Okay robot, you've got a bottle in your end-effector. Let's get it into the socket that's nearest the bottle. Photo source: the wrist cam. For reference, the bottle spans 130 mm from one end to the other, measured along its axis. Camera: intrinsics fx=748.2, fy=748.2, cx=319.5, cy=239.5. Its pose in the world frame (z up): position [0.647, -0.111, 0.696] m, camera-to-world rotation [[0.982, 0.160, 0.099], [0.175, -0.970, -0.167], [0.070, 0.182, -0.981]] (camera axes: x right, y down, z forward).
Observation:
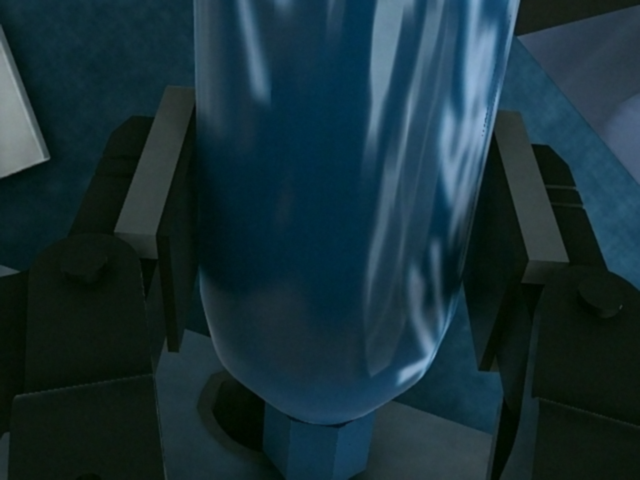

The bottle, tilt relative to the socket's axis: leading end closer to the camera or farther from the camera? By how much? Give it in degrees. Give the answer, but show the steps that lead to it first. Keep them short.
If it were straight, the bottle would be seen about 49° from end-on
It's seen about 42° from end-on
Its tail end leans 49 - 42 = 7° closer to the camera, so its leading end points farther from the camera
Answer: farther, 7°

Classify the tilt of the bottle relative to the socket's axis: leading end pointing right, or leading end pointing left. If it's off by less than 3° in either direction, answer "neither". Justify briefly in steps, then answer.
Leading end at [317, 443]
50 mm back along its center line: [337, 228]
If it were straight, that would be at [406, 226]
The difference has a component of 63.9 px left
At about 6.18 px/mm, that's 63.9 / 6.18 = 10.3 mm
Its tail end leans asin(10.3 / 50) = 12° that way, so its leading end points right
Answer: right

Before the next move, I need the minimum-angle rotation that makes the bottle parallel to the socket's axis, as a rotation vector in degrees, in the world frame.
[-5, 5, -13]

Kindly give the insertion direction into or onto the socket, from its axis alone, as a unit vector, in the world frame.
[-0.11, -0.94, -0.32]

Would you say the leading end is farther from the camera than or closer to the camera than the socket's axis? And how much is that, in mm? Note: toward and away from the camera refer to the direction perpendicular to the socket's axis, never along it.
closer, 6.2 mm

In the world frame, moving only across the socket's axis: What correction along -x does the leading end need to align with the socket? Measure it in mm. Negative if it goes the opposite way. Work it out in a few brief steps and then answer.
Move right ≈ -11.7 mm, along [0.97, -0.17, 0.18]
Move farther from the camera ≈ 6.2 mm, along [0.23, 0.28, -0.93]
x: -11.7 × 0.97 + 6.2 × 0.23 = -9.9 mm
Answer: 9.9

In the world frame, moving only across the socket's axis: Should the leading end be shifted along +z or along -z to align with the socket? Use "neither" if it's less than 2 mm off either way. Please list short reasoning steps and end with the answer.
Move right ≈ -11.7 mm, along [0.97, -0.17, 0.18]
Move farther from the camera ≈ 6.2 mm, along [0.23, 0.28, -0.93]
z: -11.7 × 0.18 + 6.2 × -0.93 = -7.9 mm
Answer: -z

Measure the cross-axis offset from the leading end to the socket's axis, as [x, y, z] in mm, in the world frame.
[-9.9, 3.8, -8.0]
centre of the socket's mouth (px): [266, 412]
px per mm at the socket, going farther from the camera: 3.3
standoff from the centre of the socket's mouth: 2.8 mm
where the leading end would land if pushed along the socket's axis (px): [313, 453]
